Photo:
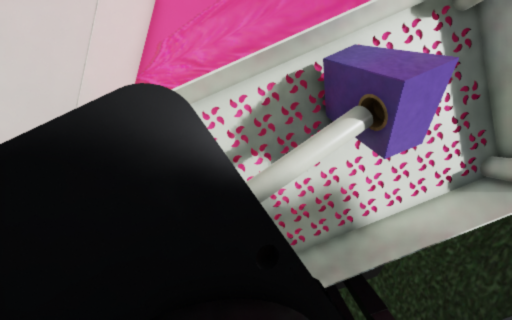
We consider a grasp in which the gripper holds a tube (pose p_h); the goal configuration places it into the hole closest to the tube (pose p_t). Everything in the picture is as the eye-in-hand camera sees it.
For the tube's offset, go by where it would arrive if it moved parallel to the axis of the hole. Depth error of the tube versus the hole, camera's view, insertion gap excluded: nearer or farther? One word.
farther
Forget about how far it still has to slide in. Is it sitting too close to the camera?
No
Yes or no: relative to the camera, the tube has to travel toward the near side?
Yes
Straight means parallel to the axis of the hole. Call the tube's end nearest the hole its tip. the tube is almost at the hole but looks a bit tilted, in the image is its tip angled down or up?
its tip is angled up.
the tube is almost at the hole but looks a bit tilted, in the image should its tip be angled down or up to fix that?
its tip should be angled down.
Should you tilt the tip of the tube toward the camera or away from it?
toward
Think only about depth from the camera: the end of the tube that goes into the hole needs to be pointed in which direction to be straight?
Toward the camera
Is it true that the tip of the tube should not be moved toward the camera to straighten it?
No
